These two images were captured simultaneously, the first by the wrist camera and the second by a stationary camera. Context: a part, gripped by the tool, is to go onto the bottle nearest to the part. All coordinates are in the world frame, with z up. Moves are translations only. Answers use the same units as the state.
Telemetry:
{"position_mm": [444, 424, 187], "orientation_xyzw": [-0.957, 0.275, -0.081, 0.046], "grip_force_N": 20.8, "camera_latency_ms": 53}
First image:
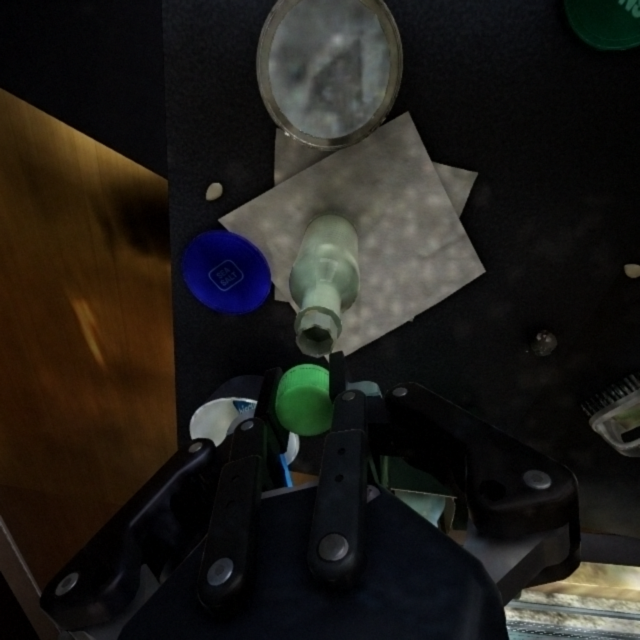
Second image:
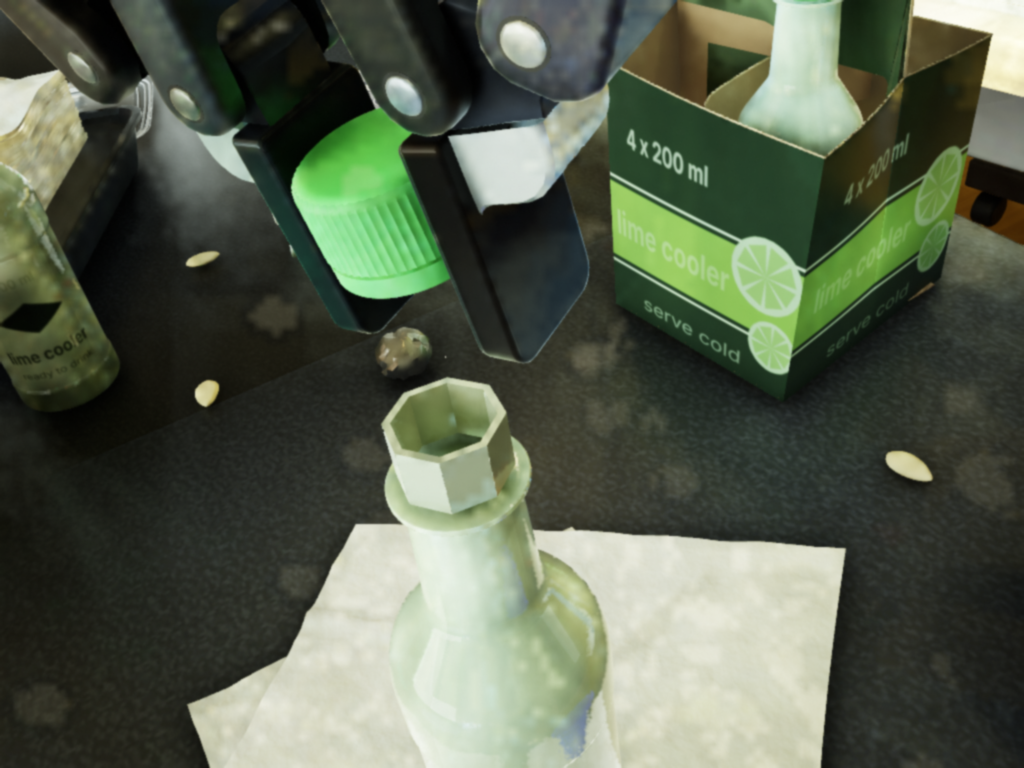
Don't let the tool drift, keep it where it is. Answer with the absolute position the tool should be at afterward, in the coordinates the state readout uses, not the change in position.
[444, 424, 187]
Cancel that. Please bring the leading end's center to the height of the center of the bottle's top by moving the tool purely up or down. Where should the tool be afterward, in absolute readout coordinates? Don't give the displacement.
[444, 424, 153]
